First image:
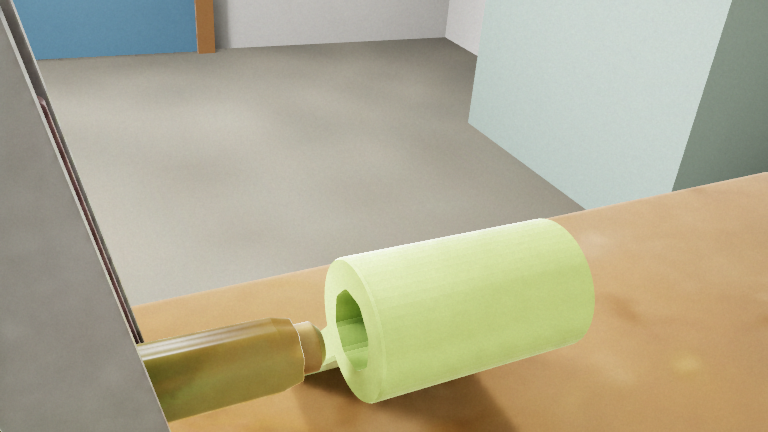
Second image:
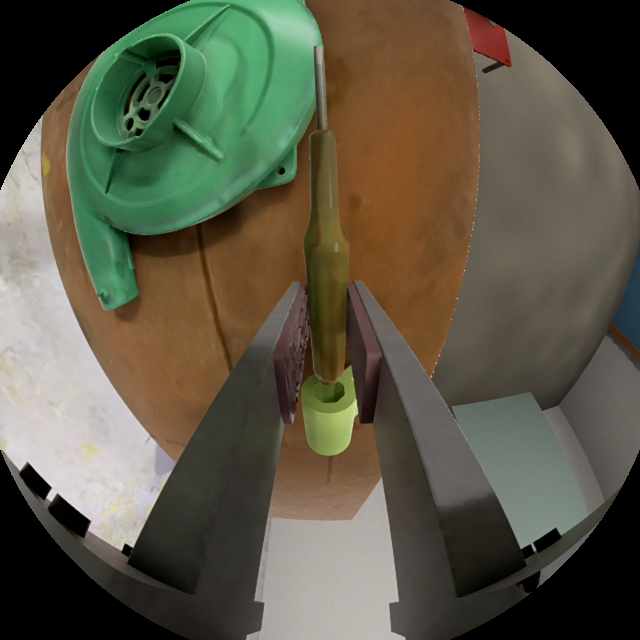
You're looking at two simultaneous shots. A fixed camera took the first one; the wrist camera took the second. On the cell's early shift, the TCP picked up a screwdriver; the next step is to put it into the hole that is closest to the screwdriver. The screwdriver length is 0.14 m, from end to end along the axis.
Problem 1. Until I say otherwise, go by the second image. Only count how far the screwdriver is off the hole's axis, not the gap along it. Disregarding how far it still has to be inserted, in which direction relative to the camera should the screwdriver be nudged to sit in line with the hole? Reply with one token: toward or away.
toward
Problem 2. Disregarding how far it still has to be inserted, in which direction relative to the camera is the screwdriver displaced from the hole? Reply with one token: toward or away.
away
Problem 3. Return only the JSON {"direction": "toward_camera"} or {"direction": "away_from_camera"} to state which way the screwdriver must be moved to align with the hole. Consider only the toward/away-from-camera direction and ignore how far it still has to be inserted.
{"direction": "toward_camera"}
